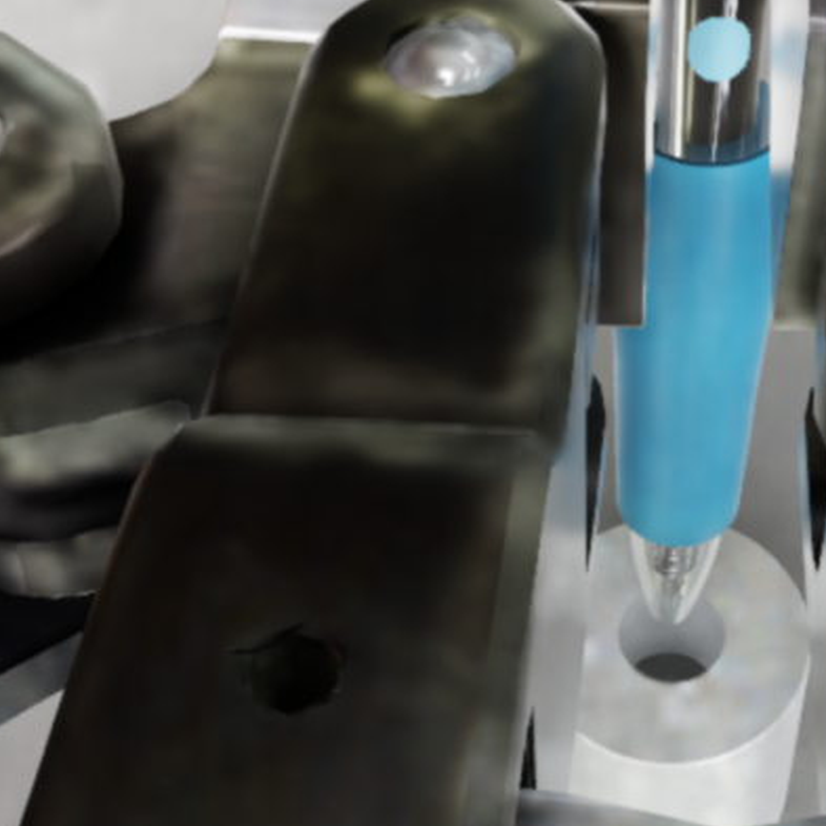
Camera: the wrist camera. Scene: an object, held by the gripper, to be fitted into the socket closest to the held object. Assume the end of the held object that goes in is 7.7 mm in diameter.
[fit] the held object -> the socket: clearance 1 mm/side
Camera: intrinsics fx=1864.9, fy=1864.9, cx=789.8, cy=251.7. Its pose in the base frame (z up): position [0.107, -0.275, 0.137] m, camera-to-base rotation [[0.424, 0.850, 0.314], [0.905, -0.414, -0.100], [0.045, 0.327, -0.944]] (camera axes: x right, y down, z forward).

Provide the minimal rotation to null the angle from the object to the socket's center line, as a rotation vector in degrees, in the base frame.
[3, 6, 1]
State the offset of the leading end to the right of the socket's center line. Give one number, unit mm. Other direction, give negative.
0
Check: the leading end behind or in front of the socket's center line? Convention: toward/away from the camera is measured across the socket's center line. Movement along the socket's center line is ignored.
in front
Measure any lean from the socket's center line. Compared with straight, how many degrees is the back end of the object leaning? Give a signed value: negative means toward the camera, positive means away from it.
+7°
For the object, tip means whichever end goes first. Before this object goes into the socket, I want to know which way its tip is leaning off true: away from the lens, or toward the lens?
Toward the lens
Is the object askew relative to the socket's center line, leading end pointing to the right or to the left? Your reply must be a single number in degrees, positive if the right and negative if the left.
-1
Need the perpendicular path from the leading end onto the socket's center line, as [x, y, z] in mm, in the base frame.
[-0.9, 0.9, -2.2]
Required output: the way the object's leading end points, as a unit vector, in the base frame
[0.80, -0.45, -0.40]
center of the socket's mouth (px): (671, 634)
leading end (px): (669, 607)
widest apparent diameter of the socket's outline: 107 px
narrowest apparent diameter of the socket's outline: 95 px
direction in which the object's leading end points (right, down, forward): [-0.09, 0.73, 0.68]
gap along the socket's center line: 9 mm
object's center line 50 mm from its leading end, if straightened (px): (692, 222)
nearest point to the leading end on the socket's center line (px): (675, 582)
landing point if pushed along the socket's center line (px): (666, 659)
